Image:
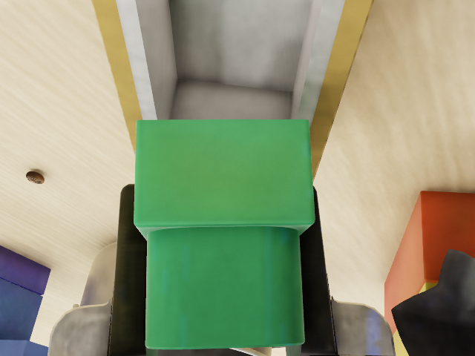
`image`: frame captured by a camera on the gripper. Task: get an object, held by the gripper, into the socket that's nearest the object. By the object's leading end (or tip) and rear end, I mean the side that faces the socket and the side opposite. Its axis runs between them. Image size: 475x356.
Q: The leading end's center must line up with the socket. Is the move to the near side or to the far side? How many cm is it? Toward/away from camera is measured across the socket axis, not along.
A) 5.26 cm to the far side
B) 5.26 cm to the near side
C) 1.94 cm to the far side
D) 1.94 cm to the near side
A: D
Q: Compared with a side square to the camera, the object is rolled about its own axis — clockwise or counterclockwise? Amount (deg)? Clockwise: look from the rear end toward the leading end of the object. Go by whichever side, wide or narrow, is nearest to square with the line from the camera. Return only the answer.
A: 2 degrees clockwise
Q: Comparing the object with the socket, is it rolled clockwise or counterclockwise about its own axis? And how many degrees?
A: 2 degrees clockwise
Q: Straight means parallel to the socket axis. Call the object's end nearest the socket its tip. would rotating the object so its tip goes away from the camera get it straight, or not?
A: yes
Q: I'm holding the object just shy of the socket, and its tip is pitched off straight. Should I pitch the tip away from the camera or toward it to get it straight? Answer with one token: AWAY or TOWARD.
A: AWAY
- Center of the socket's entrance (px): (225, 78)
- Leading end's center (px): (219, 167)
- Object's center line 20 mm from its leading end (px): (220, 252)
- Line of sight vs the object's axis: 74 degrees
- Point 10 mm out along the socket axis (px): (219, 117)
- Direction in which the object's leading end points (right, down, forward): [-0.02, -0.97, 0.25]
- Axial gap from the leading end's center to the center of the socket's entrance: 1.06 cm
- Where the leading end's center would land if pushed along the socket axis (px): (225, 129)
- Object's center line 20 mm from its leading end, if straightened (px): (207, 247)
